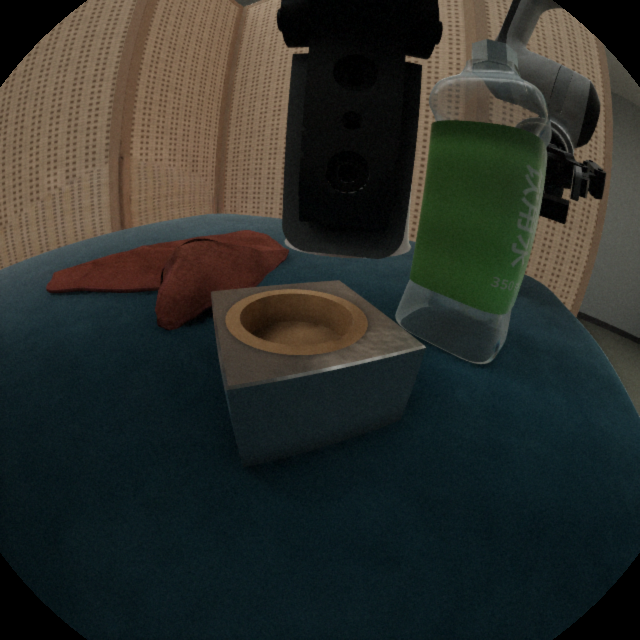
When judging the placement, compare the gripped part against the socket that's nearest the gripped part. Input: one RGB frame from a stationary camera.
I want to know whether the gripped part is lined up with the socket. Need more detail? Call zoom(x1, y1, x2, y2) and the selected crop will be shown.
zoom(140, 100, 510, 470)
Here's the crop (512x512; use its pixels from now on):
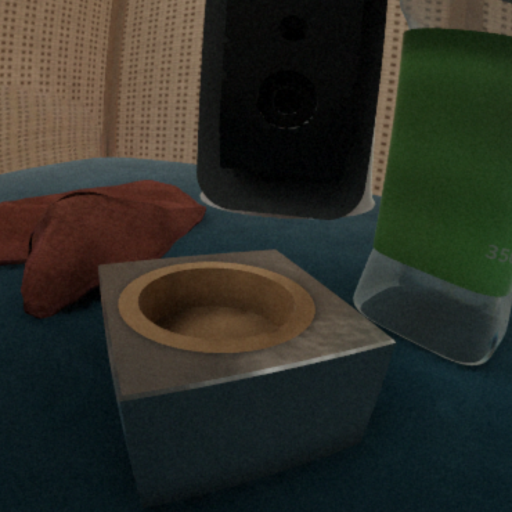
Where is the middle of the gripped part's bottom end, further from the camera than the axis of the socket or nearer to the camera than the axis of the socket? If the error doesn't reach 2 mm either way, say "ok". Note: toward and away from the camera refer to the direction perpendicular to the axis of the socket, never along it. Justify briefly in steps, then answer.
Bottom at (288, 193), socket at (217, 297)
Gap along the axis ≈ 23.6 mm
Pushed straight in, it lands at (275, 304)
Its miss has a component of 2.9 px nearer to the camera
Scale that way ≈ 2.14 px/mm
Offset = 2.9 / 2.14 = 1.4 mm
Answer: ok
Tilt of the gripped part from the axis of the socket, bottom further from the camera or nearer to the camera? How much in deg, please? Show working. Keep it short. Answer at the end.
If it were straight, the gripped part would be seen about 80° from end-on
It's seen about 77° from end-on
Its tail end leans 80 - 77 = 3° nearer to the camera, so its bottom points further from the camera
Answer: further, 3 degrees
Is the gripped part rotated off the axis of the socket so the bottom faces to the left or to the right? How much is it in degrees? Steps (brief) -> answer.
Bottom at (288, 193)
10 mm back along its center line: (290, 141)
If it were straight, that would be at (293, 141)
The difference has a component of 3.9 px to the left
At about 5.49 px/mm, that's 3.9 / 5.49 = 0.7 mm
Its tail end leans asin(0.7 / 10) = 4° that way, so its bottom points to the right
Answer: right, 4 degrees
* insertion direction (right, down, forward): [-0.08, 0.88, 0.46]
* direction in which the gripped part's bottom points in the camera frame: [0.00, 0.86, 0.50]
